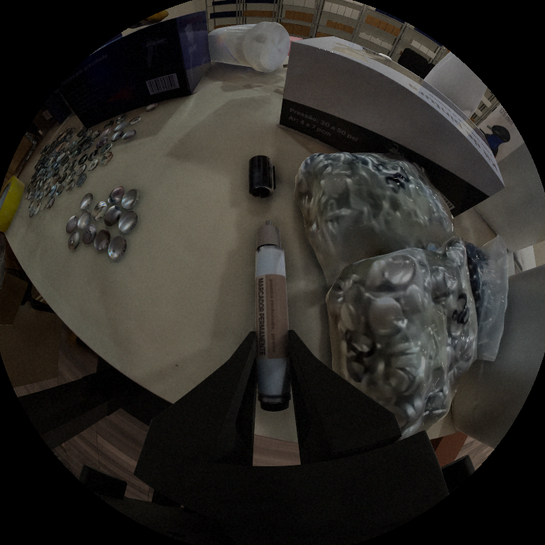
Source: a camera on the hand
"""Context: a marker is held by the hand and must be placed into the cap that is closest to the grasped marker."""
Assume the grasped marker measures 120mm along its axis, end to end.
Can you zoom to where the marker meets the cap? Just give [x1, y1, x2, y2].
[190, 140, 310, 260]
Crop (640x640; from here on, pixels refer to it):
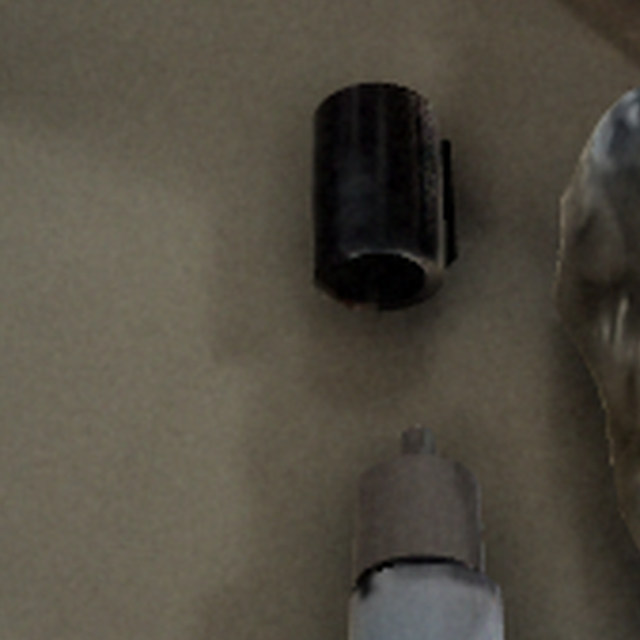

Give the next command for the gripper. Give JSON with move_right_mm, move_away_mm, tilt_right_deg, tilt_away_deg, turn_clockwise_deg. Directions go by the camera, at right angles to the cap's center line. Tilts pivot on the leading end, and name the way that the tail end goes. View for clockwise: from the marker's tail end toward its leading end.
{"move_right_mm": -4.8, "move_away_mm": 3.4, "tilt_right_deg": 0, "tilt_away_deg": 10, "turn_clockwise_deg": 0}

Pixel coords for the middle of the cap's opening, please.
(378, 279)

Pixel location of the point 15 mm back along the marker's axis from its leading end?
(419, 526)

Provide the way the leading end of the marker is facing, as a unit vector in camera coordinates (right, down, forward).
[-0.03, -0.94, 0.35]

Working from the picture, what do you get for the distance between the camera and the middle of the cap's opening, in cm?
15.5 cm

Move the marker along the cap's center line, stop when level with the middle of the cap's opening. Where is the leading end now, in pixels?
(411, 265)
